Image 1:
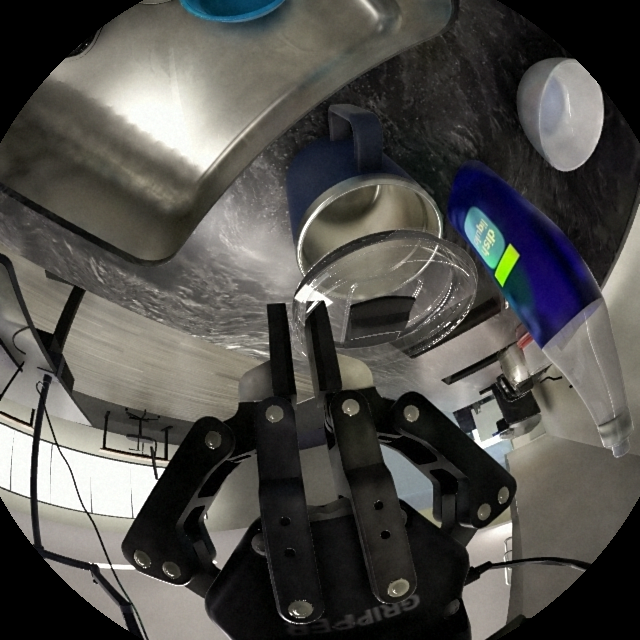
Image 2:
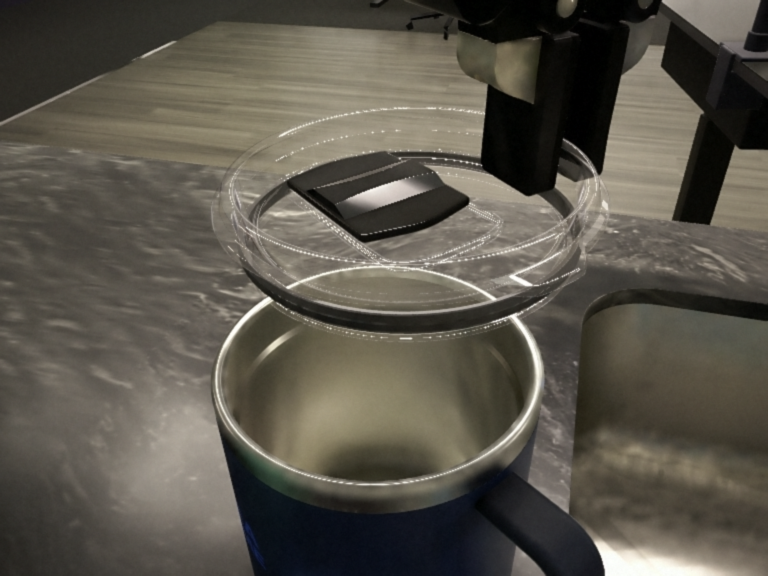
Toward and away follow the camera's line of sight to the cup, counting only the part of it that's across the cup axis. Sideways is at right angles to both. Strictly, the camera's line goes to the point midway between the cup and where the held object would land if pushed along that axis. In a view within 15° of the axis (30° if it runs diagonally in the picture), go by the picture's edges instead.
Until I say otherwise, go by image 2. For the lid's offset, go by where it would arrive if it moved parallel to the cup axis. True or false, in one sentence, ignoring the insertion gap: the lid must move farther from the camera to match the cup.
False, it must not move farther from the camera.
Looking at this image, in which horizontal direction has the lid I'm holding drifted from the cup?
To the right.
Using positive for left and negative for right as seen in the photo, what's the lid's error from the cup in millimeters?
-8.4 mm
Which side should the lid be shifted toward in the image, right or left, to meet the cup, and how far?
Left, 8.4 mm
